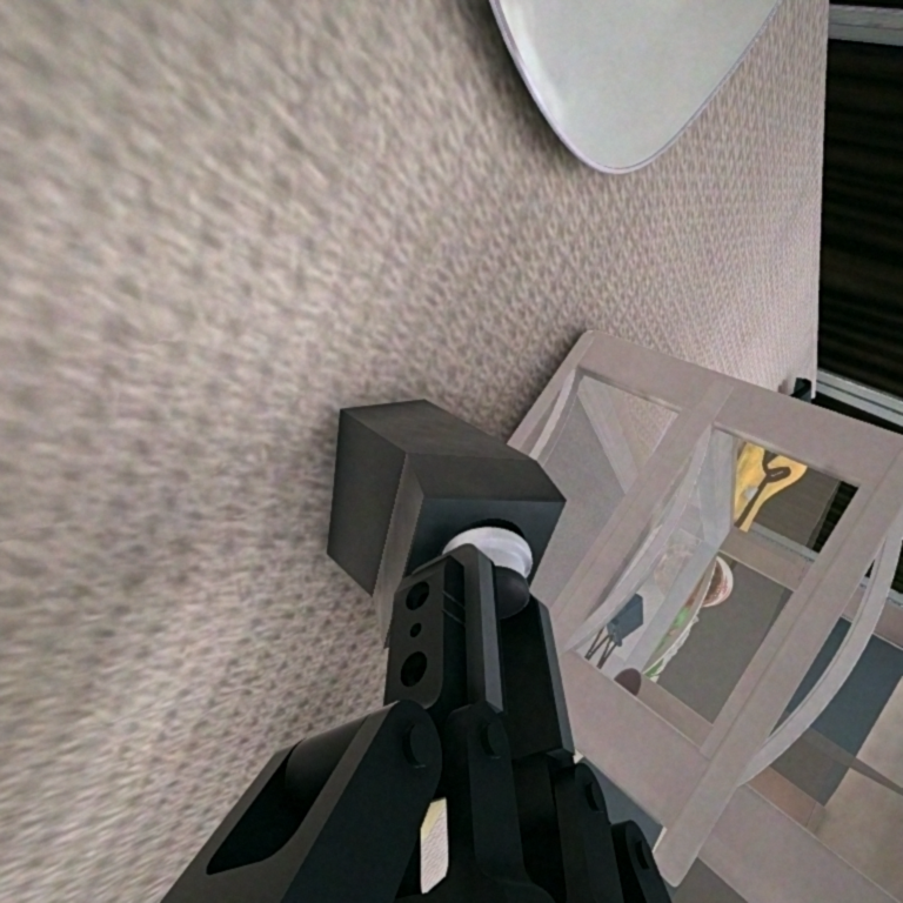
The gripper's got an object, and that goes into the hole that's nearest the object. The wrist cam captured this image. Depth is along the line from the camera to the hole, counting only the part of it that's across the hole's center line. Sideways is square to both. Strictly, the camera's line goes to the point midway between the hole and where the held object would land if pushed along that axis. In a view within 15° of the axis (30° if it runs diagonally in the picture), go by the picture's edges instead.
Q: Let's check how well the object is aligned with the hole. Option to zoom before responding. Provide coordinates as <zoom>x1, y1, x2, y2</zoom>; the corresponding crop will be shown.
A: <zoom>380, 450, 560, 630</zoom>
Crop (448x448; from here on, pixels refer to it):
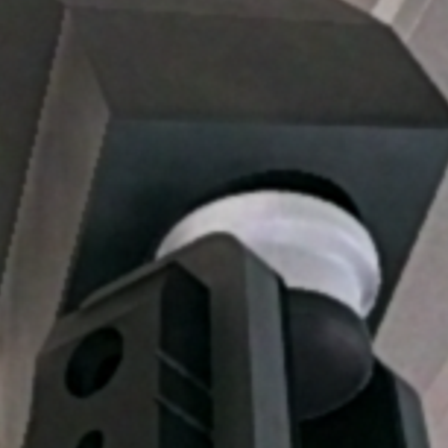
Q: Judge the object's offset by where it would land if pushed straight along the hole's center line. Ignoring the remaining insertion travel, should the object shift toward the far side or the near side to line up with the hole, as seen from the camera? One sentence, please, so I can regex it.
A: It should shift toward the far side.
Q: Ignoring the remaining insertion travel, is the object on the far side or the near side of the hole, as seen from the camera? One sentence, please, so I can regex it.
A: It is on the near side.
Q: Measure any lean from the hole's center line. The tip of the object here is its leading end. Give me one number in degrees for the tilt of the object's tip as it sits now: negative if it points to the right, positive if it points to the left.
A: -17°
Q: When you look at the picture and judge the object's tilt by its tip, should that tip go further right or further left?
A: The tip should go further left.
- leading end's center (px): (264, 261)
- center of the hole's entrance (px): (253, 263)
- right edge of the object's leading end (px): (372, 236)
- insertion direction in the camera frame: [-0.28, -0.52, 0.80]
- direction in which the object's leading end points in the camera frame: [-0.02, -0.64, 0.77]
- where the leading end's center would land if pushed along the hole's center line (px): (251, 234)
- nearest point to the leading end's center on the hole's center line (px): (266, 290)
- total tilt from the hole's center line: 17°
